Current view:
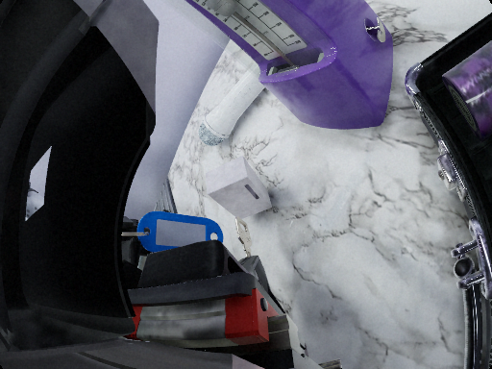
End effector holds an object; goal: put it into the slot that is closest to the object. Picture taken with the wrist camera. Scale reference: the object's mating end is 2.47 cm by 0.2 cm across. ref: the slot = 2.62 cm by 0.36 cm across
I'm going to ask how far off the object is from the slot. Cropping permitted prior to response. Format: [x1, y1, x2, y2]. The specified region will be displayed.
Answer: [160, 140, 290, 270]
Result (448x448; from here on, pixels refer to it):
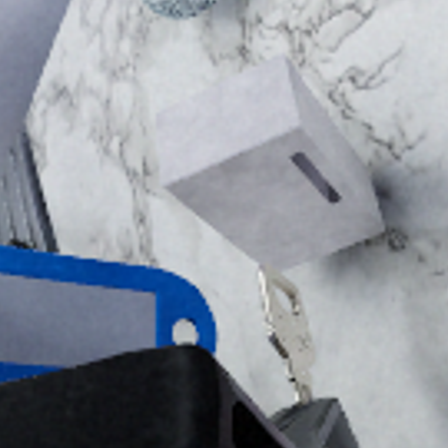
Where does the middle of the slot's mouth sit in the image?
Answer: (317, 179)
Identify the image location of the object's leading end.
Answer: (277, 274)
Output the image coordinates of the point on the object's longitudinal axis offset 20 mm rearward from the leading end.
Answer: (295, 356)
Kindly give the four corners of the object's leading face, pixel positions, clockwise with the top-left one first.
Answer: (255, 261), (263, 258), (298, 286), (290, 289)
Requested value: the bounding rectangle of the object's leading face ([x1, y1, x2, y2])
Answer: [255, 258, 298, 289]
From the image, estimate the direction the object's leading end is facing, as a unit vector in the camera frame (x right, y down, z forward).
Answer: [-0.20, -0.82, 0.53]
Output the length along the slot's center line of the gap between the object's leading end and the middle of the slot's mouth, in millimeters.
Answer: 24.9
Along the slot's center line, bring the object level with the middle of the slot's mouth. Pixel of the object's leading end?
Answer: (261, 186)
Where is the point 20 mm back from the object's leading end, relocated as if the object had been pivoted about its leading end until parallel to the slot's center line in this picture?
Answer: (293, 355)
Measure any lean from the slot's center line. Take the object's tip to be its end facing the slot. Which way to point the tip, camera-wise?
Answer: Away from the camera.
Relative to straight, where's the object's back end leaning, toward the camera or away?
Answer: It's leaning away from the camera.
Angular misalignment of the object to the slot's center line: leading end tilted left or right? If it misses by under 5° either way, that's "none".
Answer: none
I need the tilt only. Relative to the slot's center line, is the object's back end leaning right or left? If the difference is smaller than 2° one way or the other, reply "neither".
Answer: neither
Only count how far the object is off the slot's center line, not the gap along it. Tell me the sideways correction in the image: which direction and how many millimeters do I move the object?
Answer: Right, 13.9 mm
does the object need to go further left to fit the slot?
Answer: no
